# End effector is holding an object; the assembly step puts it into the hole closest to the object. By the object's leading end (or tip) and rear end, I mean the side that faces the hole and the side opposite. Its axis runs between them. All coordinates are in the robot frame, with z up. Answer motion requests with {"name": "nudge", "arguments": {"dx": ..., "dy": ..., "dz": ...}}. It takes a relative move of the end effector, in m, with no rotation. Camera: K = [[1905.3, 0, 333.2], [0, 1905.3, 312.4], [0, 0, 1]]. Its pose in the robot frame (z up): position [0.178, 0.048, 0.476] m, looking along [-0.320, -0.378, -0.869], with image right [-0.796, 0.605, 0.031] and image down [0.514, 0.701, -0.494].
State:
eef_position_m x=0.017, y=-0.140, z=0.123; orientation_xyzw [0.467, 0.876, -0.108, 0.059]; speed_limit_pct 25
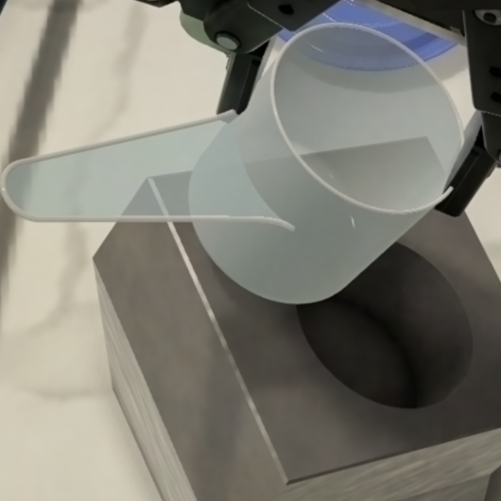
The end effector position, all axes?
x=0.017, y=-0.140, z=0.123

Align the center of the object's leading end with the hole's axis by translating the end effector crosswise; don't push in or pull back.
{"name": "nudge", "arguments": {"dx": -0.016, "dy": 0.030, "dz": -0.013}}
